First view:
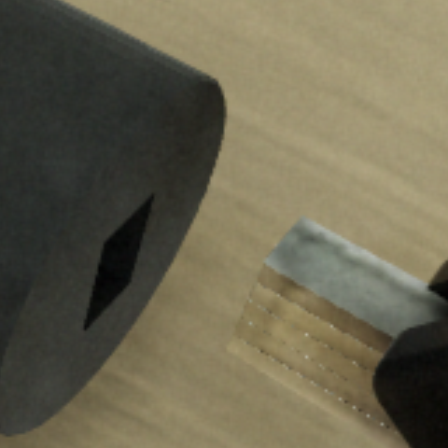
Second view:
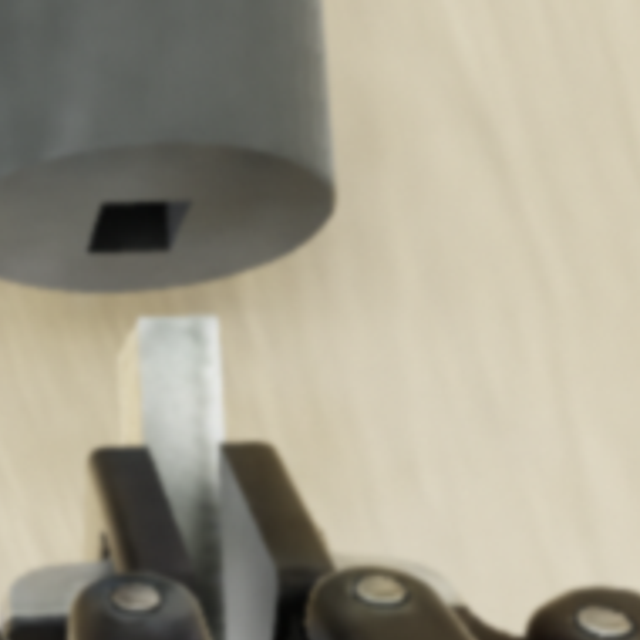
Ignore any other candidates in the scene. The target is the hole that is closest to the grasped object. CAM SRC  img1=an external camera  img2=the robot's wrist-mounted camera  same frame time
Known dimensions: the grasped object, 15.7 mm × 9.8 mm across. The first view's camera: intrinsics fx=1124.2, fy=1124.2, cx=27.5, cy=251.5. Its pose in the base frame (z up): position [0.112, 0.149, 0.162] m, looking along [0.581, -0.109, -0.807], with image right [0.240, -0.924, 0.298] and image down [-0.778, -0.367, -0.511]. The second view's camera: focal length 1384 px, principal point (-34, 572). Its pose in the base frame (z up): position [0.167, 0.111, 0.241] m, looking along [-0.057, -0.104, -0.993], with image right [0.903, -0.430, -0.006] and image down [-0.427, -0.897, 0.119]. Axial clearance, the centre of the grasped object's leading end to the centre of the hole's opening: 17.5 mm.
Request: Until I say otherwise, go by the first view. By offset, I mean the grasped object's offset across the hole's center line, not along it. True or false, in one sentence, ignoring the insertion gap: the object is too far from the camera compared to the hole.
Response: False, it is not too far from the camera.
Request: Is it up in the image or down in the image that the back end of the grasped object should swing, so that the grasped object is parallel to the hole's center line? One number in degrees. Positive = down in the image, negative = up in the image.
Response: 0
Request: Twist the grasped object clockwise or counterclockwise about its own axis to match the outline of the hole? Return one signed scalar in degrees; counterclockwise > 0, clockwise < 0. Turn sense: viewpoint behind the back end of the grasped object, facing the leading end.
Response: 1
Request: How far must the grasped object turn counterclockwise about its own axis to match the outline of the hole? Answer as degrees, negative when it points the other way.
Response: 1
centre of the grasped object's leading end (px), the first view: (261, 282)
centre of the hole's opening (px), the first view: (118, 264)
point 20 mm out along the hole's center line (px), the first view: (255, 346)
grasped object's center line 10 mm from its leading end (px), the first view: (337, 327)
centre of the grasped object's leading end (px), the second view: (165, 333)
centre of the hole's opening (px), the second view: (137, 228)
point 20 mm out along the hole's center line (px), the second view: (144, 372)
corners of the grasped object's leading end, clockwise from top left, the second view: (138, 313), (218, 312), (191, 352), (117, 352)
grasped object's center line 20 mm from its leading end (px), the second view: (173, 488)
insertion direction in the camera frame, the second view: [-0.03, -0.99, 0.14]
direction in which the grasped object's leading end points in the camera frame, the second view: [-0.02, -0.99, 0.15]
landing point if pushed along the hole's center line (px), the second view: (158, 202)
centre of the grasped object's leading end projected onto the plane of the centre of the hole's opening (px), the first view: (136, 211)
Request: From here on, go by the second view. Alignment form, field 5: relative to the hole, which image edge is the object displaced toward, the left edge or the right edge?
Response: Right edge
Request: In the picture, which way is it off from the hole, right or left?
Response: right
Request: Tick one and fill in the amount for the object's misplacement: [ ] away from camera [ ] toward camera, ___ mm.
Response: Toward camera, 8 mm
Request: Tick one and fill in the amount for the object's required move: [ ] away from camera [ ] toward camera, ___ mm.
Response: Away from camera, 8 mm
